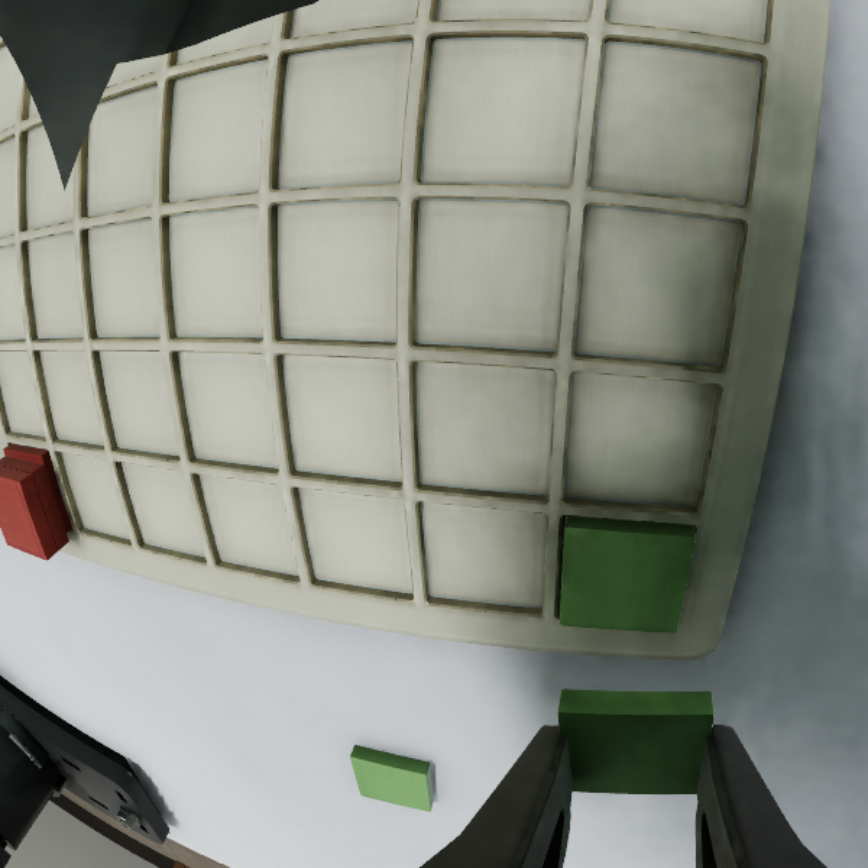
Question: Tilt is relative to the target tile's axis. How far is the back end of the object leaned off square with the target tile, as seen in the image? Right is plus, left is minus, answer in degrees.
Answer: -3.1°

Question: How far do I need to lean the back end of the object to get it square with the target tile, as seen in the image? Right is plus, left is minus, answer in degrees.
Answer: 3.1°

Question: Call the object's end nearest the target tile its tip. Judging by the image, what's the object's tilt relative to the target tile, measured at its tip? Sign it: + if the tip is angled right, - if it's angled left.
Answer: 3.1°

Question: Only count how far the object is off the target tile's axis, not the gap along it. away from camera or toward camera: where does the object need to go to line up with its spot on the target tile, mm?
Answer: toward camera, 14.6 mm

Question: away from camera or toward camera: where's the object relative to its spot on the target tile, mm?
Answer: away from camera, 14.6 mm

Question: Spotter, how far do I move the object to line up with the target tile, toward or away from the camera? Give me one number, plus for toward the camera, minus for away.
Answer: +14.6 mm

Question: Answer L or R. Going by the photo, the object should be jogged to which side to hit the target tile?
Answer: L

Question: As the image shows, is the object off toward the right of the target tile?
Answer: Yes

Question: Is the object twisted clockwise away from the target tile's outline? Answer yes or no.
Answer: No

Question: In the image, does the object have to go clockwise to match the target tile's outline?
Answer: Yes.
